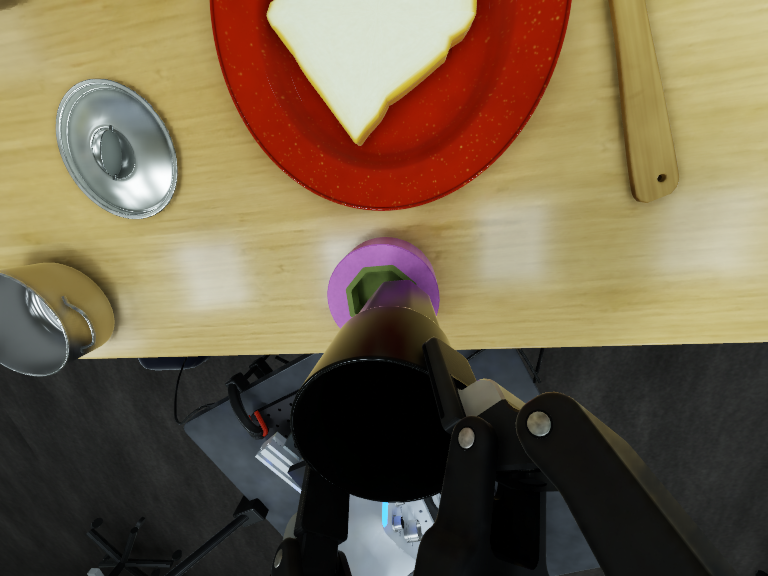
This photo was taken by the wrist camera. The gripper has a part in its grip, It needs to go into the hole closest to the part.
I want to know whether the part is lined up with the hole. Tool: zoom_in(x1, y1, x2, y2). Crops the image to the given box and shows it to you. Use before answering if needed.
zoom_in(260, 230, 500, 470)
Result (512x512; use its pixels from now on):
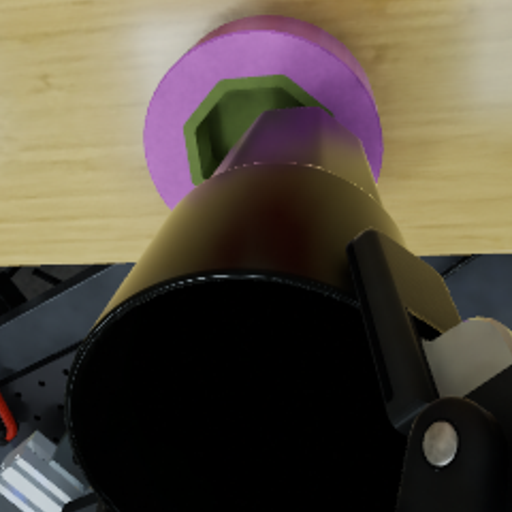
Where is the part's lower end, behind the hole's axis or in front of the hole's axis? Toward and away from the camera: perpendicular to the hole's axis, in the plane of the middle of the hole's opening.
In front
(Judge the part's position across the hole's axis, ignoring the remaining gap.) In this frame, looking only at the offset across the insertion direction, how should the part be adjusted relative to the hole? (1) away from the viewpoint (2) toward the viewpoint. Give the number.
1
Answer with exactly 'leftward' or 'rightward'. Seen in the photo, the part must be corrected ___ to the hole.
leftward
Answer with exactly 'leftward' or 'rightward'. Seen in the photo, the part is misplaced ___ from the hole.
rightward
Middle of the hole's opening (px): x=260, y=150
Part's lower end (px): x=298, y=168
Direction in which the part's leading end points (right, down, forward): [0.11, -0.33, 0.94]
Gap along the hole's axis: 20.5 mm
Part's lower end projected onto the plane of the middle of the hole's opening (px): x=300, y=149
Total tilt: 1 degree
